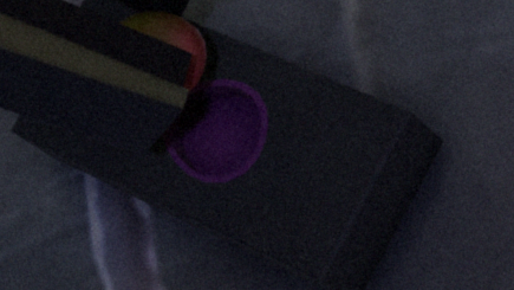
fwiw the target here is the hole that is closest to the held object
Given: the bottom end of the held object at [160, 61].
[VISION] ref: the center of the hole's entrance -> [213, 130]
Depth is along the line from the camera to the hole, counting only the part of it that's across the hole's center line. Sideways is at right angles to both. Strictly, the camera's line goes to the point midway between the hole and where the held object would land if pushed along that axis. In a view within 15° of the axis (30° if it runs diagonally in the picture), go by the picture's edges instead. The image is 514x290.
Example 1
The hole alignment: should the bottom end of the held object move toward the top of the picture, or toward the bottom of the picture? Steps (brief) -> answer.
Leading end at [160, 61], hole at [213, 130]
Gap along the axis ≈ 22.2 mm
Pushed straight in, it lands at [217, 103]
Its miss has a component of 23.4 px toward the top of the picture
Scale that way ≈ 5.01 px/mm
Offset = 23.4 / 5.01 = 4.7 mm
=> down

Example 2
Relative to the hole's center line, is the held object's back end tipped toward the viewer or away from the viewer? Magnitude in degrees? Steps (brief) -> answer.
If it were straight, the held object would be seen about 39° from end-on
It's seen about 32° from end-on
Its back end leans 39 - 32 = 7° toward the viewer, so its leading end points away from the viewer
=> toward, 7°

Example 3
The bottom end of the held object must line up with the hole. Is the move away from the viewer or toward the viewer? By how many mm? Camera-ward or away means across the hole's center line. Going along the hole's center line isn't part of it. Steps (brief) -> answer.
Leading end at [160, 61], hole at [213, 130]
Gap along the axis ≈ 22.2 mm
Pushed straight in, it lands at [217, 103]
Its miss has a component of 13.0 px away from the viewer
Scale that way ≈ 4.01 px/mm
Offset = 13.0 / 4.01 = 3.2 mm
=> toward, 3.2 mm

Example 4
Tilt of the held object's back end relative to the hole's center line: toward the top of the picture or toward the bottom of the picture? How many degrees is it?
up, 5°

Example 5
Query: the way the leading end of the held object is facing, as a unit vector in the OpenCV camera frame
[0.26, 0.33, 0.91]
